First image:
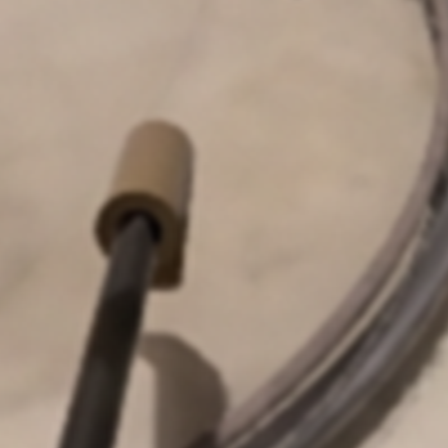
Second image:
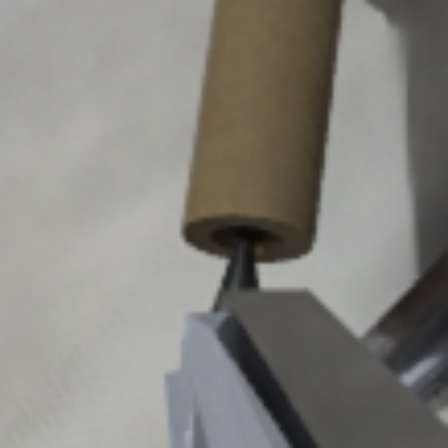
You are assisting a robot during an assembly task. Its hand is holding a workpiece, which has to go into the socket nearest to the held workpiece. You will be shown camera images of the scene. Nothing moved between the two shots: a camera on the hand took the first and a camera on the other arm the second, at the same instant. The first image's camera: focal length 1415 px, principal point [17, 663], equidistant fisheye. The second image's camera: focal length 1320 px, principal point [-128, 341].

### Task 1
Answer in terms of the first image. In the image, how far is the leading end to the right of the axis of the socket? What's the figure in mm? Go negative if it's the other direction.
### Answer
0.1

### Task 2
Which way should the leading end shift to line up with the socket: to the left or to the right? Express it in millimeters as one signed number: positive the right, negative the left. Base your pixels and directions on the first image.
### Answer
-0.1

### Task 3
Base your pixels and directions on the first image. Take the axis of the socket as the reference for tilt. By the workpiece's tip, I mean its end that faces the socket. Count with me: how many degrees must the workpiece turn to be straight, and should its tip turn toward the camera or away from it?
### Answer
8 degrees, away from the camera.

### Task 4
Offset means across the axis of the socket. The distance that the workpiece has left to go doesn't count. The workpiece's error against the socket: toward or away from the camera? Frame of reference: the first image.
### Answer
Toward

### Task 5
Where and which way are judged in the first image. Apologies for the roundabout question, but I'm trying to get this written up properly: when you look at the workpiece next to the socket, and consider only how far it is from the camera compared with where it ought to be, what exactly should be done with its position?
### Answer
Move it farther from the camera
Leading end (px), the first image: [141, 221]
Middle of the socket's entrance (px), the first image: [137, 232]
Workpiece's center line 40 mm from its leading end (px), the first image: [103, 376]
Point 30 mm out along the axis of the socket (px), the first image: [117, 311]
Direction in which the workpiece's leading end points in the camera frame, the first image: [0.18, -0.70, 0.69]
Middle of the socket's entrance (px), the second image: [246, 239]
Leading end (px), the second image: [244, 242]
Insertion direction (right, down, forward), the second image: [0.19, -0.95, 0.25]
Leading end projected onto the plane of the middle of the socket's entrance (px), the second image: [245, 232]
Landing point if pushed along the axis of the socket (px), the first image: [141, 219]

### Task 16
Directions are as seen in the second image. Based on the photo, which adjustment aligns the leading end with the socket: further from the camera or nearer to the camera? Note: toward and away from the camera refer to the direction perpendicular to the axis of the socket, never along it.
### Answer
Further

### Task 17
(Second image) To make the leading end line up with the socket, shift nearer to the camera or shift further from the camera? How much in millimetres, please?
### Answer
Further, 2.0 mm
